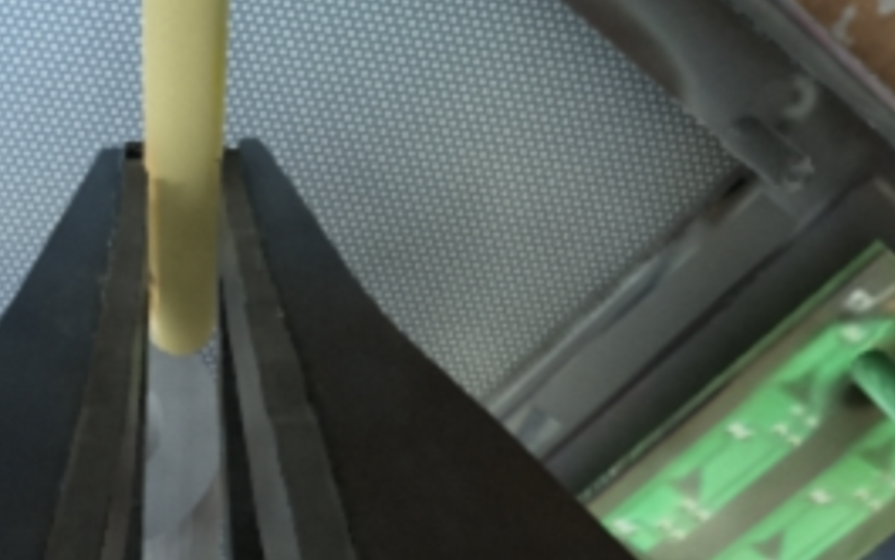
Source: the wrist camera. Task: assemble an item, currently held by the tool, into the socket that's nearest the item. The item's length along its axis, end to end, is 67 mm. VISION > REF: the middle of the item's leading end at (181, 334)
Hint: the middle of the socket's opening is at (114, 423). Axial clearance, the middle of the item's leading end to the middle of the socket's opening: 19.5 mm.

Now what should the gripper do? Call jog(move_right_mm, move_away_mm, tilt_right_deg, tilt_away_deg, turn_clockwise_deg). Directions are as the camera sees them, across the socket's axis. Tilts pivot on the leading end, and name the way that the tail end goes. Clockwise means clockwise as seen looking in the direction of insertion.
jog(-8.4, 1.2, 0, -1, 0)

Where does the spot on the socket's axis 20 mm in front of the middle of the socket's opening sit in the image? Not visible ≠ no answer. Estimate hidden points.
(110, 326)

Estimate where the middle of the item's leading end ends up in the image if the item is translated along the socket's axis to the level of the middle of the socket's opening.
(179, 429)
